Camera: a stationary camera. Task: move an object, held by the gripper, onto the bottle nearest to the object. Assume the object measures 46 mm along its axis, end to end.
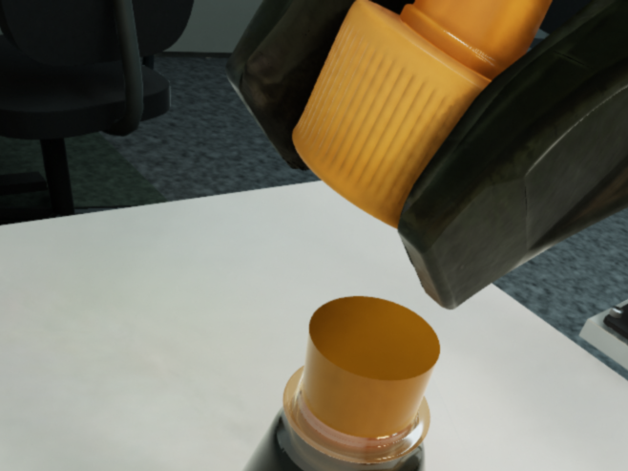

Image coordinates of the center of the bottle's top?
(375, 334)
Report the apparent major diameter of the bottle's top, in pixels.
133 px
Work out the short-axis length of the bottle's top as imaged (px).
79 px
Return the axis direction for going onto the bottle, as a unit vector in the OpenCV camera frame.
[-0.21, 0.74, 0.63]
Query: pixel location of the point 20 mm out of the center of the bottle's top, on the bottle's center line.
(399, 241)
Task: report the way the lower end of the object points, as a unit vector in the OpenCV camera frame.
[-0.47, 0.71, 0.52]
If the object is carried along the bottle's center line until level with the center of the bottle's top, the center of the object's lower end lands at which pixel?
(351, 339)
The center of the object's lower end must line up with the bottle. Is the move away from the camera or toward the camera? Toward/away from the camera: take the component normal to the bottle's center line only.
Away
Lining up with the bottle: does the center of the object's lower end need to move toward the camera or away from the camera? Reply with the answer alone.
Away
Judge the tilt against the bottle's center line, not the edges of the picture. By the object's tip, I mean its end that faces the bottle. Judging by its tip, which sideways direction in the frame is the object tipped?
Left
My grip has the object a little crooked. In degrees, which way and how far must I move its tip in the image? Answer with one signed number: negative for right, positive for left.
-16°
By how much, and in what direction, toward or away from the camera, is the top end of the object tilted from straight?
6° away from the camera
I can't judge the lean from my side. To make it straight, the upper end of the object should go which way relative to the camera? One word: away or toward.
toward
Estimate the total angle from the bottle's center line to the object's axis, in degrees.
17°
